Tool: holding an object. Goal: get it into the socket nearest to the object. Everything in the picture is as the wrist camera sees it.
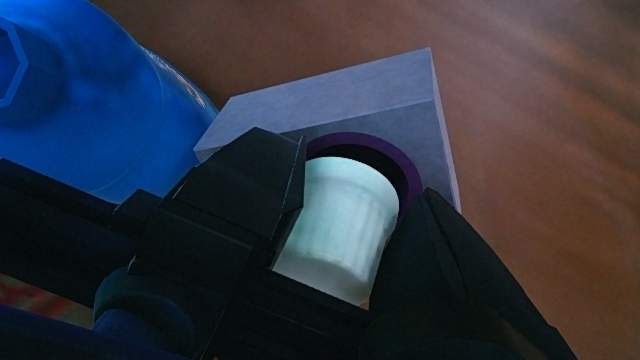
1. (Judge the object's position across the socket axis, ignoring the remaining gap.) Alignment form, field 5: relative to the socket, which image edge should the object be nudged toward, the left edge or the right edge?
Right edge
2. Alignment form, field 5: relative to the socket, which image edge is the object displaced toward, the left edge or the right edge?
Left edge
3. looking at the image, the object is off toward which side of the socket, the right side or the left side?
the left side
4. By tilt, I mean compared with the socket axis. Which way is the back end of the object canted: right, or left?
It's canted left.
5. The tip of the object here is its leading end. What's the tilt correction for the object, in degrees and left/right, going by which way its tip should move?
3.1° left
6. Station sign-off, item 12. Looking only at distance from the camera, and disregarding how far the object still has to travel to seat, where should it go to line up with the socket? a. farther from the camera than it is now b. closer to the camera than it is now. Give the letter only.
a
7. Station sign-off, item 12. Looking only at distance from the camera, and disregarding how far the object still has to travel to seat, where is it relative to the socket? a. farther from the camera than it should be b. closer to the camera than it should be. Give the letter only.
b
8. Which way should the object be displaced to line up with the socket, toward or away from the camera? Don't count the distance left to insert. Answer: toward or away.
away
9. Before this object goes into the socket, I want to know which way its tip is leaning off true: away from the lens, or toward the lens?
Toward the lens
